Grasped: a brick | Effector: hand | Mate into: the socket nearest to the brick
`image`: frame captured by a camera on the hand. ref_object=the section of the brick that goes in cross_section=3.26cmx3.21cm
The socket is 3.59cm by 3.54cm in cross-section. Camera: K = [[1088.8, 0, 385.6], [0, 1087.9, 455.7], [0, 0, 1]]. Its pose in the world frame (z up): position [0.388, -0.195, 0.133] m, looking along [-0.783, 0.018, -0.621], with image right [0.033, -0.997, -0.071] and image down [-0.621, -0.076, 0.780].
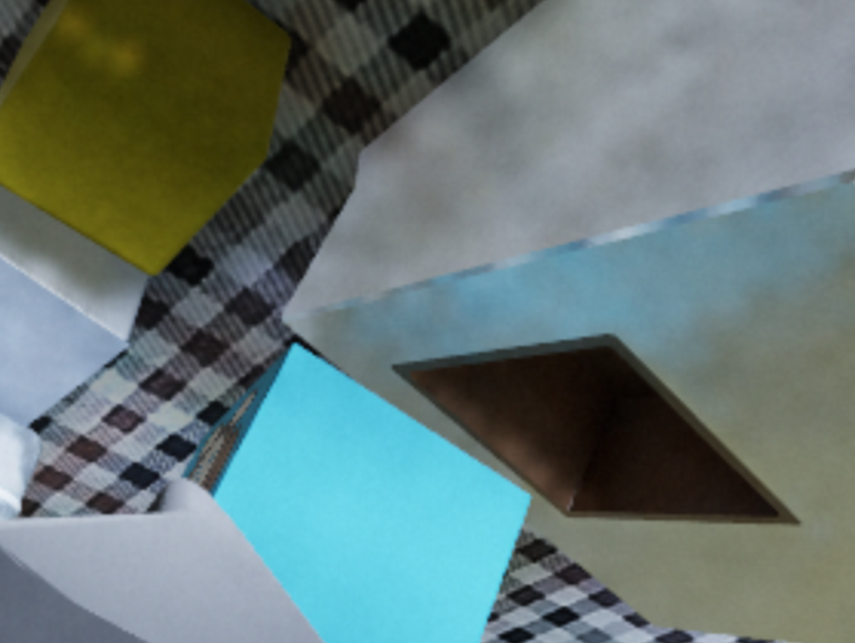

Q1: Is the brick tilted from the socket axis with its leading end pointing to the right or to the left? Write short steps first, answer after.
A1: Leading end at (356, 463)
10 mm back along its center line: (323, 532)
If it were straight, that would be at (319, 534)
The difference has a component of 3.7 px to the right
At about 8.52 px/mm, that's 3.7 / 8.52 = 0.4 mm
Its back end leans asin(0.4 / 10) = 2° that way, so its leading end points to the left
Answer: left
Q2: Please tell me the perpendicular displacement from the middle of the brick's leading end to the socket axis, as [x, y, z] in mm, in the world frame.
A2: [-6.9, -22.7, 6.8]
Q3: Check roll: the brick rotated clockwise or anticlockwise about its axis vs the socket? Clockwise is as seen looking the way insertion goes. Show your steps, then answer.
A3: Across its leading end, its midline runs from (242, 392) to (464, 530)
Matched to the socket, that would run from (260, 381) to (442, 536)
So it's rolled about 17° anticlockwise
Answer: anticlockwise
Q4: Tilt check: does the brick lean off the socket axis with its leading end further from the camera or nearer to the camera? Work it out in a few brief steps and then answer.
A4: If it were straight, the brick would be seen about 71° from end-on
It's seen about 62° from end-on
Its back end leans 71 - 62 = 9° nearer to the camera, so its leading end points further from the camera
Answer: further
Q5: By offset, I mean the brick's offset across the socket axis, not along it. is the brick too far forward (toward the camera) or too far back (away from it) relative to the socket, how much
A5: too far forward, 2.6 mm
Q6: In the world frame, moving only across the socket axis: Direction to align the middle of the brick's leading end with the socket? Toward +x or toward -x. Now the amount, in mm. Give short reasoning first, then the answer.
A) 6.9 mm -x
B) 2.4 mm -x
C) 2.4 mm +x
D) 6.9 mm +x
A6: Move to the right ≈ 24.5 mm, along [-0.18, -0.93, 0.31]
Move further from the camera ≈ 2.6 mm, along [-0.95, 0.08, -0.31]
x: 24.5 × -0.18 + 2.6 × -0.95 = -6.9 mm
Answer: A
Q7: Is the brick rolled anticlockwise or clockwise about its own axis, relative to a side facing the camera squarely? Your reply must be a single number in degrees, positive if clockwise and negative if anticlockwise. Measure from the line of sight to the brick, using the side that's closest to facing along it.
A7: 14
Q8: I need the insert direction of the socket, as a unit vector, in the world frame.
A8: [0.27, -0.35, -0.90]
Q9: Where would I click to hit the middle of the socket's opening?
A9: (586, 441)
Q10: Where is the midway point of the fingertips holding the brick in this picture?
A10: (295, 613)
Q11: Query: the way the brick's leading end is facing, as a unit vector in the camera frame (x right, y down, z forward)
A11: [0.37, -0.80, 0.48]
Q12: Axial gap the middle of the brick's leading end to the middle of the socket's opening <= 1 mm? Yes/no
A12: no
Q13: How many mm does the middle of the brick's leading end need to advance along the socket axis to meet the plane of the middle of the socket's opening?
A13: 16.7 mm
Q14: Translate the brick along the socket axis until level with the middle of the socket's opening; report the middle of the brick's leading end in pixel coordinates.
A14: (413, 351)
